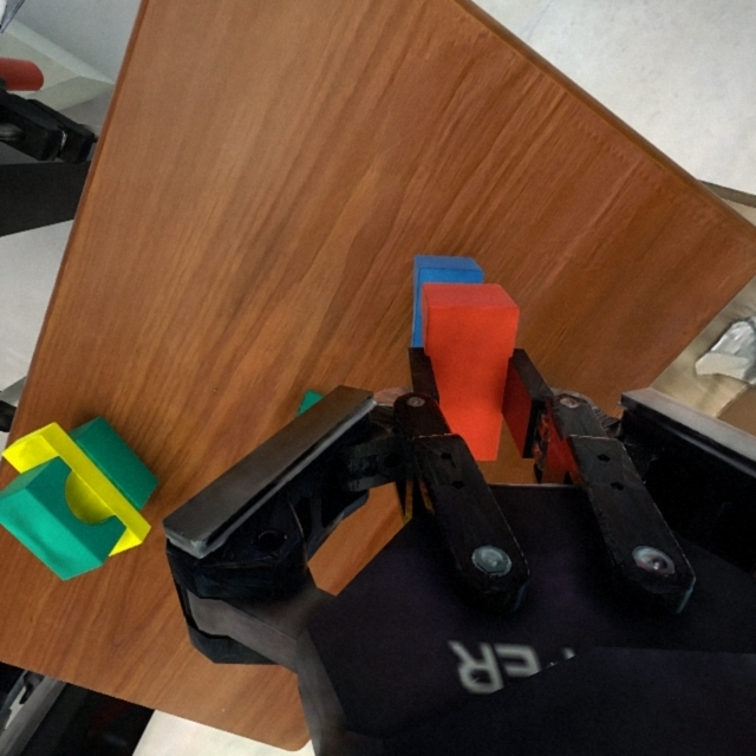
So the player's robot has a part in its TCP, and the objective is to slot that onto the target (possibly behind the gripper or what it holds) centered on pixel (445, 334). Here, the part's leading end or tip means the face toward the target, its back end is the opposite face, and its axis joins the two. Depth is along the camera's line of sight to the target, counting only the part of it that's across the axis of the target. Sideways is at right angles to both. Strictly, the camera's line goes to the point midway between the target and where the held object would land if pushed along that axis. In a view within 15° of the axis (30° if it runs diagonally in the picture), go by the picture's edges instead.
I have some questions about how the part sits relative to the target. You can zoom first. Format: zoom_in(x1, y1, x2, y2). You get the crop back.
zoom_in(360, 180, 610, 430)
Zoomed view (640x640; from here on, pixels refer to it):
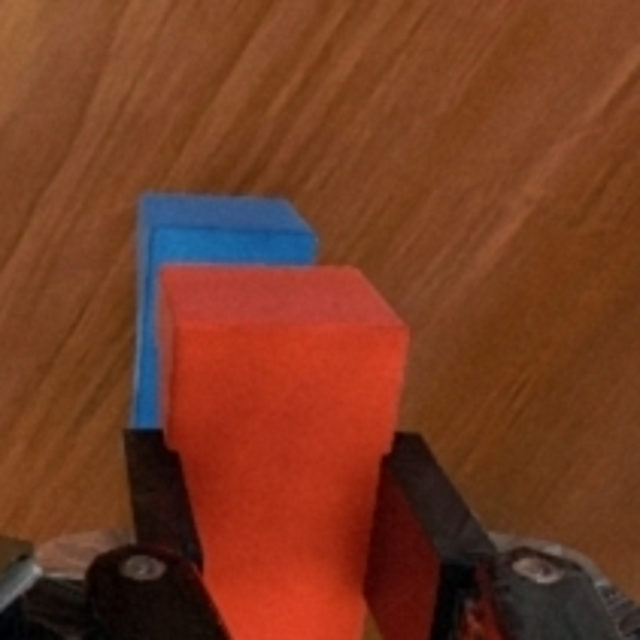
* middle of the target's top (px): (217, 396)
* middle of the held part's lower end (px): (240, 451)
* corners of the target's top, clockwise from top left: (150, 226), (320, 233), (277, 545), (126, 540)
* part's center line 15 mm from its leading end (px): (254, 492)
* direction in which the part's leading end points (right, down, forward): [0.01, -0.44, 0.90]
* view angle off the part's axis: 25 deg
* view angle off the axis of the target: 22 deg
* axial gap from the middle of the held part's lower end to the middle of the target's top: 31.0 mm
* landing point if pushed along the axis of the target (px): (214, 383)
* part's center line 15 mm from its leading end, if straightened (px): (255, 492)
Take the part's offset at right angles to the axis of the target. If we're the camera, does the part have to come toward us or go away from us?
away from us
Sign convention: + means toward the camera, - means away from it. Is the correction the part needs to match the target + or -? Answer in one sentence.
The correction is -.
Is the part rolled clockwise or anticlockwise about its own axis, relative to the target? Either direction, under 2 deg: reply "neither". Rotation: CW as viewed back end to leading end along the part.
neither
